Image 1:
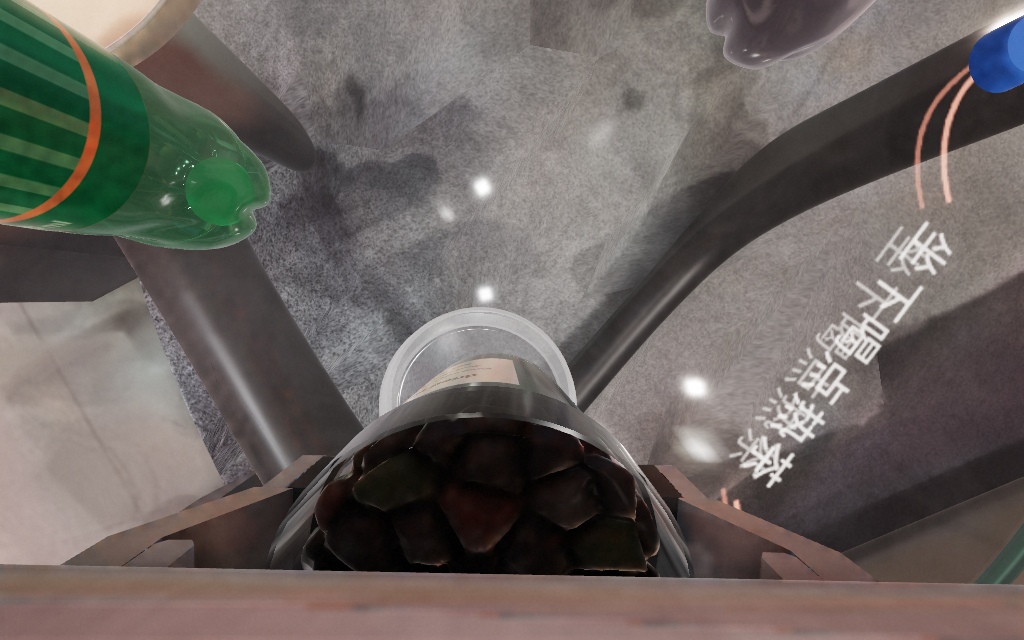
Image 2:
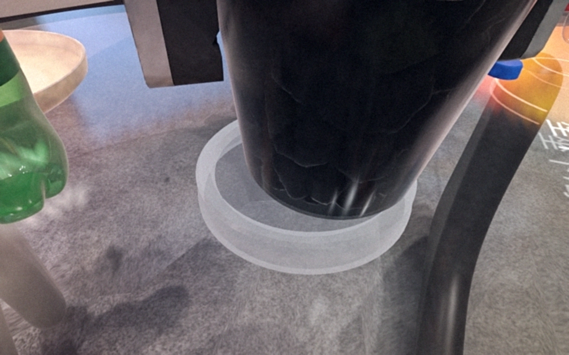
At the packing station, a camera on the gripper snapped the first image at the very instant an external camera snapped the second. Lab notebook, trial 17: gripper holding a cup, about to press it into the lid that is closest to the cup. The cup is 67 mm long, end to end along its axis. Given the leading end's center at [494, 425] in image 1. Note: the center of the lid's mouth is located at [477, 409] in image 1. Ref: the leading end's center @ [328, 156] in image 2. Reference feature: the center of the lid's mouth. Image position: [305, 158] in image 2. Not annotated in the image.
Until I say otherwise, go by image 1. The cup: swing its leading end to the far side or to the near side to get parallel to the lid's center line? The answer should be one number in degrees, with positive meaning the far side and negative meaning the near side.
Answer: 4
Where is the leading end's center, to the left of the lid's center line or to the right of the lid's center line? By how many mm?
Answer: right, 6 mm
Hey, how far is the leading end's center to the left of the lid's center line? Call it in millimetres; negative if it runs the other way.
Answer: -6
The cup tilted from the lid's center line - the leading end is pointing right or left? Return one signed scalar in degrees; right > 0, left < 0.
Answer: -2
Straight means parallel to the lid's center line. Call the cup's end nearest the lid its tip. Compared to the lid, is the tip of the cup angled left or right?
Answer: Left.
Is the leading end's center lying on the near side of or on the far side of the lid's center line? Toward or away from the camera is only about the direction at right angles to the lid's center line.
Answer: far side
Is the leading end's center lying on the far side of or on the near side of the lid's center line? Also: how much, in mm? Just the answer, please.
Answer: far side, 3 mm
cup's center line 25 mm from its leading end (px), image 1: [491, 465]
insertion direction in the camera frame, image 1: [-0.01, -0.07, 1.00]
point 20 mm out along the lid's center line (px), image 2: [309, 102]
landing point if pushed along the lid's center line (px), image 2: [327, 163]
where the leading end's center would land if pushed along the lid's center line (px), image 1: [494, 422]
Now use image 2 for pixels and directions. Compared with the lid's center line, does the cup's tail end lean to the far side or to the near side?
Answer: near side
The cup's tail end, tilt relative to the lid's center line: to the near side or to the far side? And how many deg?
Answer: near side, 4°
